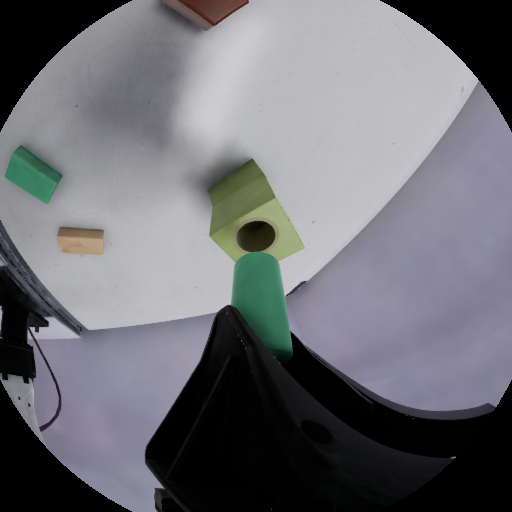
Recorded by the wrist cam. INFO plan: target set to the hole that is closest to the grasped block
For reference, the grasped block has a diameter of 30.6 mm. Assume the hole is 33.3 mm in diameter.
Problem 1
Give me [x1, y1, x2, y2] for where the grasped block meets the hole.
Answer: [170, 220, 360, 410]
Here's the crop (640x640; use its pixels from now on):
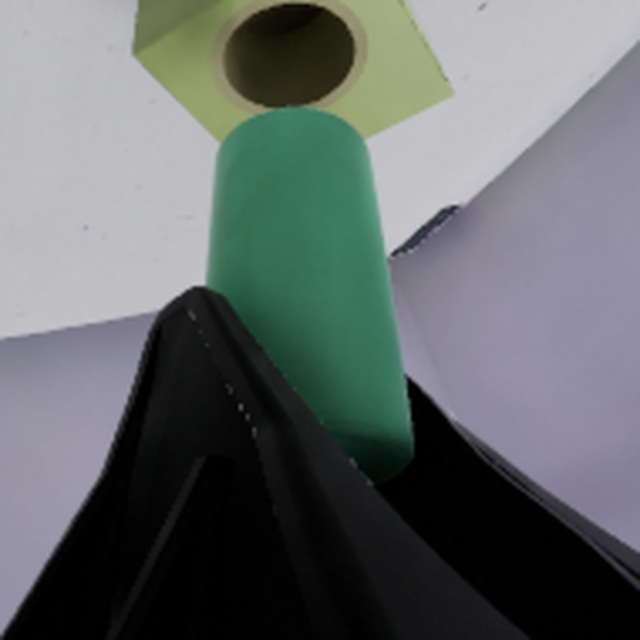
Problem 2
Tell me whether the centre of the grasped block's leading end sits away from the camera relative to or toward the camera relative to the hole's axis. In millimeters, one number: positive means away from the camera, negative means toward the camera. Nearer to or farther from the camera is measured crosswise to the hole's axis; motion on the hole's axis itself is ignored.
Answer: -6
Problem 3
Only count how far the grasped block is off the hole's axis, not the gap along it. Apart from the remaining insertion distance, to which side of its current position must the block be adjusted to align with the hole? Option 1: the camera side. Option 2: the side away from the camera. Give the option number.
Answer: 2
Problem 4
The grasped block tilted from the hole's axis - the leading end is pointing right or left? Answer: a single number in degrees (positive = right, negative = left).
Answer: 5
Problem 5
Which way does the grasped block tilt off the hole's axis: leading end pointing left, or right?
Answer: Right
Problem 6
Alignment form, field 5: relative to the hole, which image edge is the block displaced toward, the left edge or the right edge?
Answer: Left edge
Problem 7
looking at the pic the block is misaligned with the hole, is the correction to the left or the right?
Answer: to the right
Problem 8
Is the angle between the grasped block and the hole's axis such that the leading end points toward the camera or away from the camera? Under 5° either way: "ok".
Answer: ok
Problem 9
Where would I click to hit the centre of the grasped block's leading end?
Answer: [292, 163]
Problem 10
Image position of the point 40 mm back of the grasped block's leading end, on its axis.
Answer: [299, 339]
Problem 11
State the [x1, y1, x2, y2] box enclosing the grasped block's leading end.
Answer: [215, 103, 369, 214]
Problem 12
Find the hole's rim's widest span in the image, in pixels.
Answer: 134 px
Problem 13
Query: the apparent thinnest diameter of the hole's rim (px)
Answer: 104 px
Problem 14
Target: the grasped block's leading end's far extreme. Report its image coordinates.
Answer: [302, 214]
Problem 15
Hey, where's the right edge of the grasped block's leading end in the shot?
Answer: [369, 153]
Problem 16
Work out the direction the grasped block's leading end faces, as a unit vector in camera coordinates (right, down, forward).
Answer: [-0.02, -0.64, 0.77]
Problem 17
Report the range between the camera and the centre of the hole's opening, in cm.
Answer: 16.4 cm
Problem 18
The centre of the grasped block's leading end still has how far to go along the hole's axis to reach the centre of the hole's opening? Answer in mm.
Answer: 41 mm
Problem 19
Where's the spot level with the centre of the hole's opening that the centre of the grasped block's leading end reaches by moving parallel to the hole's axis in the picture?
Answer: [271, 41]
